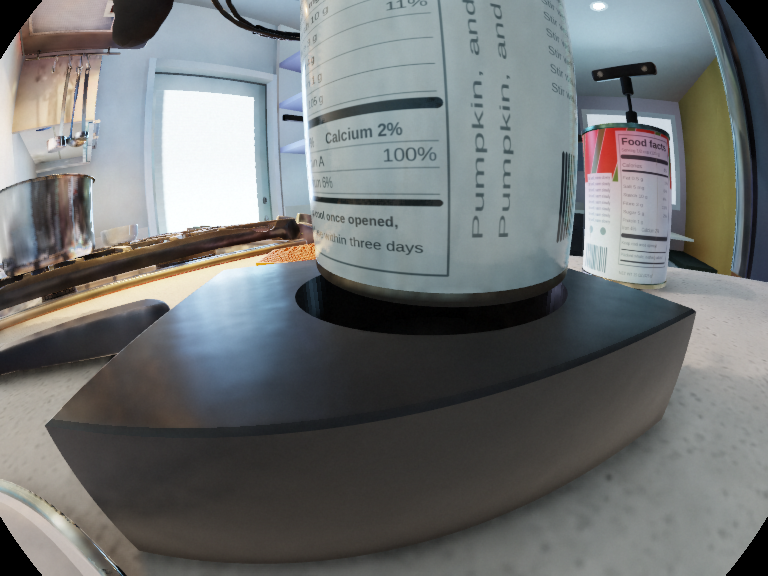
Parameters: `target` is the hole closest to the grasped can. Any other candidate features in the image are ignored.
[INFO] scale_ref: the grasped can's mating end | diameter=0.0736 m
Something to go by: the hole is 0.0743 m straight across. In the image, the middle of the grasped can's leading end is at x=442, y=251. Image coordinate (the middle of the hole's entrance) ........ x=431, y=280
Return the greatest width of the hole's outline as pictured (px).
273 px

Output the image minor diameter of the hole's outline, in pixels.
77 px

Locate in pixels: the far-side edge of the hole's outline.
x=432, y=257

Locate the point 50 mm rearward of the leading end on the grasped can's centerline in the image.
x=438, y=81

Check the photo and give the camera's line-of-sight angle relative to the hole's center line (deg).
75.9°

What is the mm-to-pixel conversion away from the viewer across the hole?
0.9

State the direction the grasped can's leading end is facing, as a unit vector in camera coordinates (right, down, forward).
[0.05, 0.92, 0.40]

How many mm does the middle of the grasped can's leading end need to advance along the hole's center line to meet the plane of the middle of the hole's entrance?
6.7 mm

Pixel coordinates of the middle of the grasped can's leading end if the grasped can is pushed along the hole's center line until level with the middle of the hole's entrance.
x=442, y=273

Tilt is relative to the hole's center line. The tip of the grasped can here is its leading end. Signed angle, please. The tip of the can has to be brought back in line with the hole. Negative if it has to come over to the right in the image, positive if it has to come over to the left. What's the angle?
-1.8°

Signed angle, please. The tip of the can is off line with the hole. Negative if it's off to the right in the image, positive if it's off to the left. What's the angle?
1.8°

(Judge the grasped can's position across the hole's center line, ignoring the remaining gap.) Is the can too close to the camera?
No.

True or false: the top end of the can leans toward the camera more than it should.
True

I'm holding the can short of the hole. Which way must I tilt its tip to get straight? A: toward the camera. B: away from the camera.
A
